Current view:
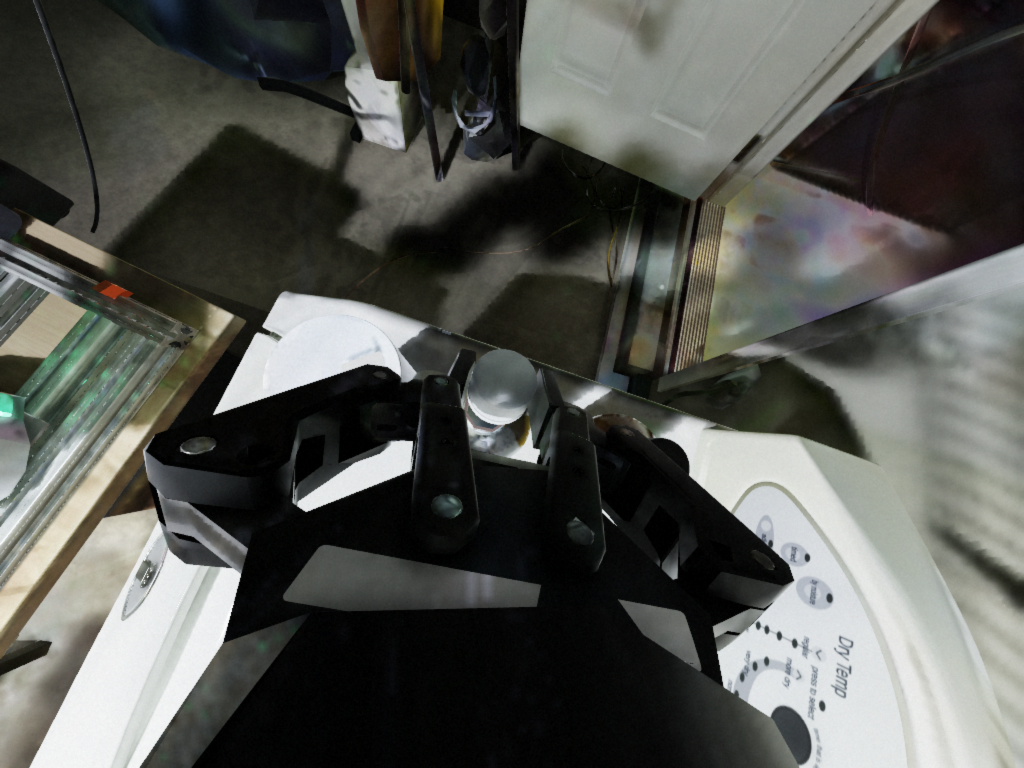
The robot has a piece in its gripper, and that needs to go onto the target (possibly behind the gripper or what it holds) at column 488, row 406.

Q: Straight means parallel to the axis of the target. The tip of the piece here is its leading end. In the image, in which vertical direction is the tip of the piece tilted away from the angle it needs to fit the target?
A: Down
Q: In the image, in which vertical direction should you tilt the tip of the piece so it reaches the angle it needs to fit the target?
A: Up
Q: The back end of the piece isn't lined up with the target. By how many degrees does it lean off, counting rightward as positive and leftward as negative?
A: +6.9°
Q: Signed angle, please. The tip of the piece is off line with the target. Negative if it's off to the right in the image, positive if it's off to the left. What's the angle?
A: 6.9°
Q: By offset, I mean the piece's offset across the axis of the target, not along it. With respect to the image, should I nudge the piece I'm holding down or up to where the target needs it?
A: down
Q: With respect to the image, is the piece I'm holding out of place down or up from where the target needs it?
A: up
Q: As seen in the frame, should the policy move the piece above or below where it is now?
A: Below
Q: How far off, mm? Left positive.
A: -4.5 mm
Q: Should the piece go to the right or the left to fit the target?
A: It should go to the left.
